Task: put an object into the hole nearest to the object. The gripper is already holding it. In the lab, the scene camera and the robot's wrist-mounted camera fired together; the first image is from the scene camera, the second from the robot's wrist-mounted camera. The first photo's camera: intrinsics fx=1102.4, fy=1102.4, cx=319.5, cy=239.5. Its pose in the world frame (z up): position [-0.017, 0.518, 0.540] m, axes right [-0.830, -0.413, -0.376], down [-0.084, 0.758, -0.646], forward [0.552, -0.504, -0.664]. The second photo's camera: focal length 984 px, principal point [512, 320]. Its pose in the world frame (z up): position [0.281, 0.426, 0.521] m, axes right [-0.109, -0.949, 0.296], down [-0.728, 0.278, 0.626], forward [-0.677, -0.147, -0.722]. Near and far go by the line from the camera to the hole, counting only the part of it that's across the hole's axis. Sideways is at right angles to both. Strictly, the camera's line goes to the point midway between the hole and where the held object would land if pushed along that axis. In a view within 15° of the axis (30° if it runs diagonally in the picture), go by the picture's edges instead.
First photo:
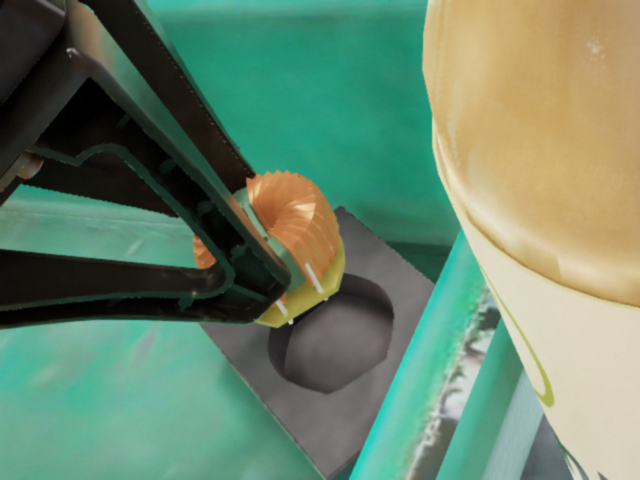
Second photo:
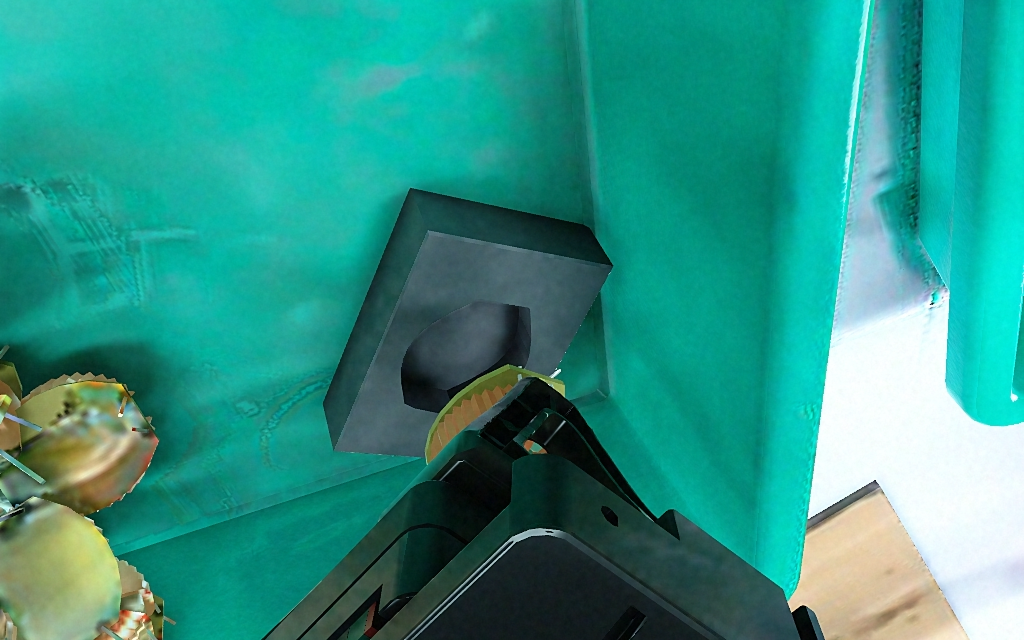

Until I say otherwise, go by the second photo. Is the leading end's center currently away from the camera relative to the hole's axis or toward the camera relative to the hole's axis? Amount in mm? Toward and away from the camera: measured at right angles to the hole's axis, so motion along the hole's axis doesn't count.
toward, 2.2 mm

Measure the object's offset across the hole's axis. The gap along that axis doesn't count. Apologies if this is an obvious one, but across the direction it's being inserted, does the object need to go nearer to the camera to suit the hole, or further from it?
further

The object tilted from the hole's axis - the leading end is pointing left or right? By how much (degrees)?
0°
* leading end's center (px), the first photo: [282, 264]
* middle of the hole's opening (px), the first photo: [329, 329]
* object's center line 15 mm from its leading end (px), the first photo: [253, 219]
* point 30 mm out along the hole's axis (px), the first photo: [277, 245]
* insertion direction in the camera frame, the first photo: [0.38, 0.65, 0.66]
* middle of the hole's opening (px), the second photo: [466, 361]
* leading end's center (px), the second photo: [494, 423]
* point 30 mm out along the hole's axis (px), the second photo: [503, 453]
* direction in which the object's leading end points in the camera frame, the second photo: [-0.29, -0.62, 0.73]
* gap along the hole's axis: 23.0 mm
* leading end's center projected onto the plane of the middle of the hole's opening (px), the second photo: [466, 354]
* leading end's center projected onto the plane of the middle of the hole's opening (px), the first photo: [321, 327]

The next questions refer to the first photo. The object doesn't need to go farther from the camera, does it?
No, it doesn't.

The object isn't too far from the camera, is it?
Yes, it is.

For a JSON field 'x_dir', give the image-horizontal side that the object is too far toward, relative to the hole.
left

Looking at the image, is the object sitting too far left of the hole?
Yes
